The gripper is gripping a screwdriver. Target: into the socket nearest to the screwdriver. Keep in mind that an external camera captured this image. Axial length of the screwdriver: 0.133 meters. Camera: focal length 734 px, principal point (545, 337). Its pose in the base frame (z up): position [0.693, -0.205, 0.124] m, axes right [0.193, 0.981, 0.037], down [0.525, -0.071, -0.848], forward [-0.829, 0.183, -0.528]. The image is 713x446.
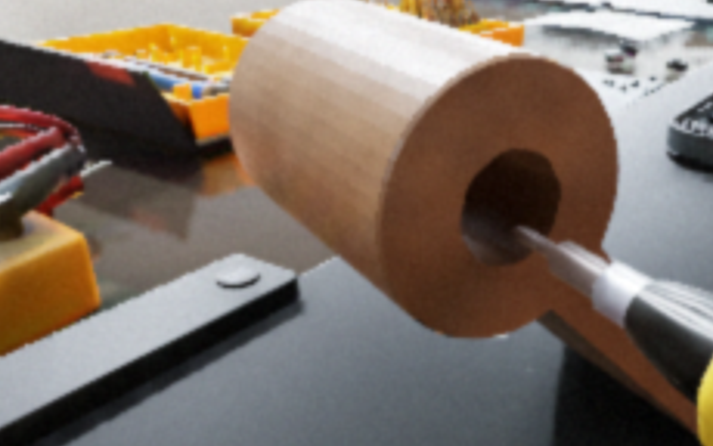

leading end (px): (512, 227)
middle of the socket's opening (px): (512, 209)
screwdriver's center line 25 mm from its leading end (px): (671, 324)
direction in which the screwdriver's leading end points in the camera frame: [-0.61, -0.45, 0.65]
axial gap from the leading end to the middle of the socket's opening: 0.2 mm
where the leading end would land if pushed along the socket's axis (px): (511, 227)

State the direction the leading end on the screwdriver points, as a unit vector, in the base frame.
[-0.89, -0.45, 0.02]

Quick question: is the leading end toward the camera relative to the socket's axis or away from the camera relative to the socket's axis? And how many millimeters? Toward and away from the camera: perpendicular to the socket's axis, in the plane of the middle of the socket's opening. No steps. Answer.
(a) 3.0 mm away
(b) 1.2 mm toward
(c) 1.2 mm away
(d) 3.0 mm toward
c

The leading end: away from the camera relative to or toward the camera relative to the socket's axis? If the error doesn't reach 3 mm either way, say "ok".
ok

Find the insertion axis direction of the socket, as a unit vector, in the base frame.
[-0.89, -0.45, 0.00]

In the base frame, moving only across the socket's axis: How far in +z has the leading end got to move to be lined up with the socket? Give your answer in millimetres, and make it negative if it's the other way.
2.2

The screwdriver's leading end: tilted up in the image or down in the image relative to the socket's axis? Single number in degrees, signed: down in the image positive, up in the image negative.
-1

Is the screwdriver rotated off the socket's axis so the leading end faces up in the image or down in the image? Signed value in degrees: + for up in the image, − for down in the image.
1

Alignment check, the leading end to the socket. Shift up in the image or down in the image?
up

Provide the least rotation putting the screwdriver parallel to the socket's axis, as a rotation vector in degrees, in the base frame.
[0, -1, 0]
